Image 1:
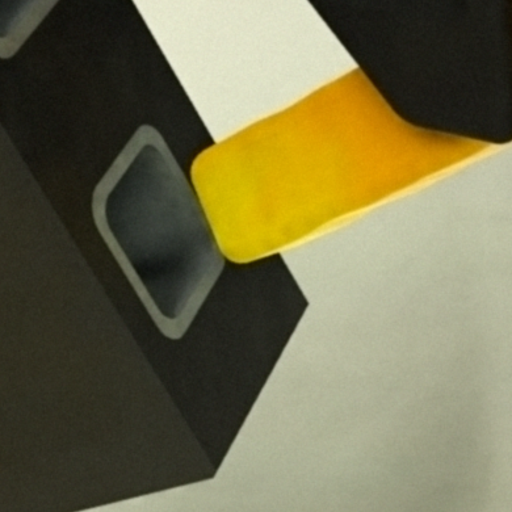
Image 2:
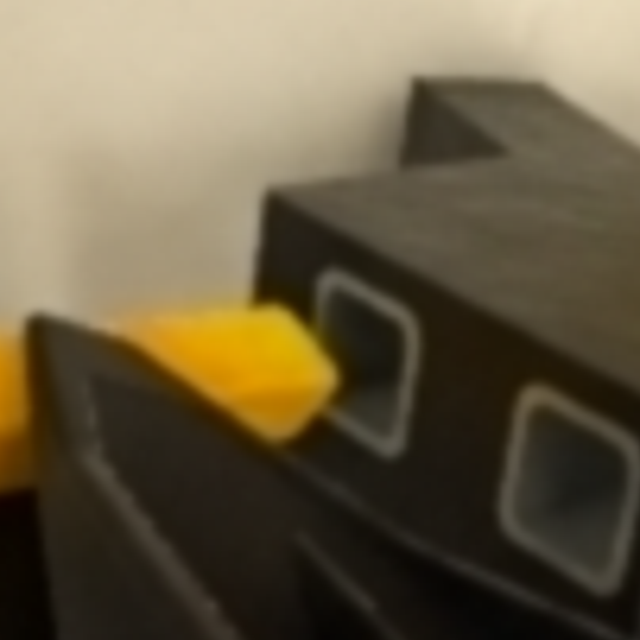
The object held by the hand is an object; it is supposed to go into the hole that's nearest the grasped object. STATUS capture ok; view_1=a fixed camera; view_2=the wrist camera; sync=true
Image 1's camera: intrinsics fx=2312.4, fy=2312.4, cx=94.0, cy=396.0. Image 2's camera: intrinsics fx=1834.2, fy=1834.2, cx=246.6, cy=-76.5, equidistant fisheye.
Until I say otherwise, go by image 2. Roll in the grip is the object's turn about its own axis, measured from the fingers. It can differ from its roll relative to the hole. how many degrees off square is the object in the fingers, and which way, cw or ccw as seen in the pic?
5.5° cw
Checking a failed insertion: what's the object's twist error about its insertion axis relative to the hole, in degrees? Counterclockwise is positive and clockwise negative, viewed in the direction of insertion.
-25.1°
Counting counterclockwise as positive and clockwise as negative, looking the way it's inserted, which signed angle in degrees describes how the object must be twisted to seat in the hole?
25.1°
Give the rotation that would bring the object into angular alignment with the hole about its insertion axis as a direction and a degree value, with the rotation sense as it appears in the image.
anticlockwise 25.1 deg
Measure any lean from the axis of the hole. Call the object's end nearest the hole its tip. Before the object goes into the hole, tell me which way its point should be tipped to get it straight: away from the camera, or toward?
Toward
